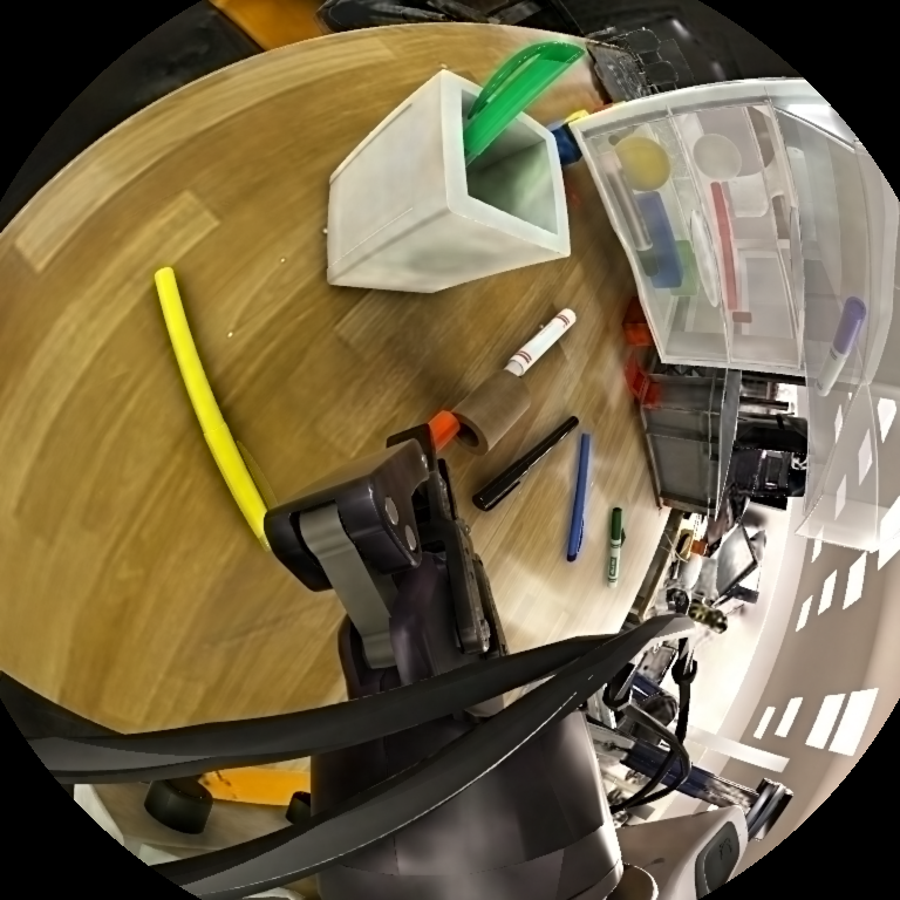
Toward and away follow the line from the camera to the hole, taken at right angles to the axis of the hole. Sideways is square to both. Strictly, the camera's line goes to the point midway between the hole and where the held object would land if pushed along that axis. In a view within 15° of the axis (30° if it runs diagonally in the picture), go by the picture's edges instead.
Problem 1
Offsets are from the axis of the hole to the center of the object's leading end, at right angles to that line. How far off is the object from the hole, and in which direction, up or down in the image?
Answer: 11.4 mm up
